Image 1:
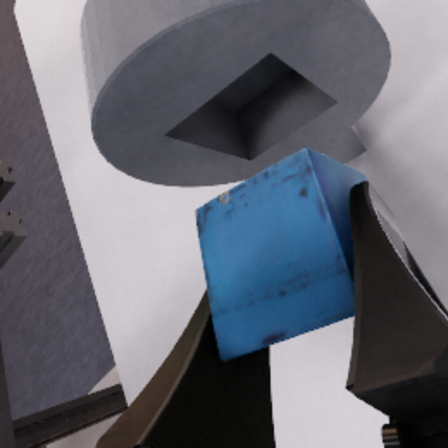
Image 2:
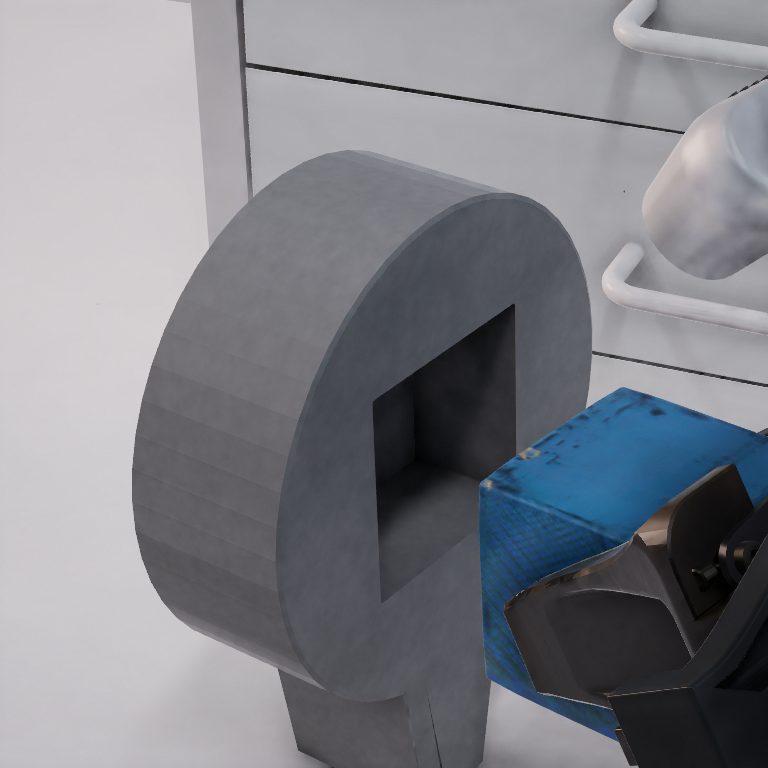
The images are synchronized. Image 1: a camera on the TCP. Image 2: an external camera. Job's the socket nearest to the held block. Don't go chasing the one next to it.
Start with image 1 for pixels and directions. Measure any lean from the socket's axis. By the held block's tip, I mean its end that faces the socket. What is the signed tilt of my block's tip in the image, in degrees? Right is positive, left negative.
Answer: 3.9°
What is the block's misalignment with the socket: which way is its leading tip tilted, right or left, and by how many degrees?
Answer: Right, 3.9 degrees
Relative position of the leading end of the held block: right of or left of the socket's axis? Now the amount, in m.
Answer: 0.000 m
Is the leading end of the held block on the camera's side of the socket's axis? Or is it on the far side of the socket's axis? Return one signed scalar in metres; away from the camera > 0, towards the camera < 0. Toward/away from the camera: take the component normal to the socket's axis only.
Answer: +0.008
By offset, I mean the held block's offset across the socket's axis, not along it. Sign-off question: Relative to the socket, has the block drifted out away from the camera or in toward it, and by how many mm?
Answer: Out away from the camera, 8 mm
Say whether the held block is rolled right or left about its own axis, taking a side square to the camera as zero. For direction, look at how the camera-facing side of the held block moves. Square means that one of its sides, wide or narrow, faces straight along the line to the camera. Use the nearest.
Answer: left
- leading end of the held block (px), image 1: (286, 189)
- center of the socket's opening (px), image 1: (258, 117)
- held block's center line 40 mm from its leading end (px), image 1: (317, 295)
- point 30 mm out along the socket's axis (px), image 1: (283, 182)
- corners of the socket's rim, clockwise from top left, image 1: (163, 135), (270, 52), (338, 102), (250, 160)
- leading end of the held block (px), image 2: (552, 530)
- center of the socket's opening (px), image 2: (448, 452)
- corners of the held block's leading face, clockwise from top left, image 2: (474, 481), (621, 382), (622, 574), (482, 680)
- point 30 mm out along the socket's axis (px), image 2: (561, 493)
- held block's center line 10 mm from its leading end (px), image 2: (589, 545)
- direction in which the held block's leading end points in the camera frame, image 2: [-0.75, -0.29, 0.59]
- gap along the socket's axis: 0.030 m
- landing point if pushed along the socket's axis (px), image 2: (439, 486)
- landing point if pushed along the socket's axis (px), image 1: (262, 126)
